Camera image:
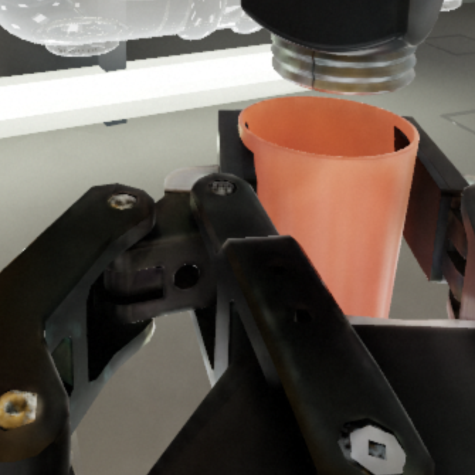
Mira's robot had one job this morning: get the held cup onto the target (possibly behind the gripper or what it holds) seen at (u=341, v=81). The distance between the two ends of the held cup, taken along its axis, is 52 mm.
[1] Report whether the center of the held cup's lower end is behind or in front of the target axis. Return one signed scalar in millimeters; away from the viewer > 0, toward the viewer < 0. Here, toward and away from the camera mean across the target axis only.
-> 2.4
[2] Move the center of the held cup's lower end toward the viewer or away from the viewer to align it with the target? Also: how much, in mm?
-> 2.4 mm toward
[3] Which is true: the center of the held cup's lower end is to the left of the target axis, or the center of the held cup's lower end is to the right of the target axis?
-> Left
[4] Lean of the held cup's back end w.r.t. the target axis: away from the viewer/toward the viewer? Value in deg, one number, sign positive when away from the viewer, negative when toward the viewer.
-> -4
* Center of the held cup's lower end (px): (326, 121)
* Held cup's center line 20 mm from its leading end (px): (322, 202)
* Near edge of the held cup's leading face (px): (323, 154)
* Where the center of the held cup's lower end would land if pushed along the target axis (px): (328, 77)
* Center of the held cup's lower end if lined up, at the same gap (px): (338, 126)
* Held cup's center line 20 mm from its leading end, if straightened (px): (321, 199)
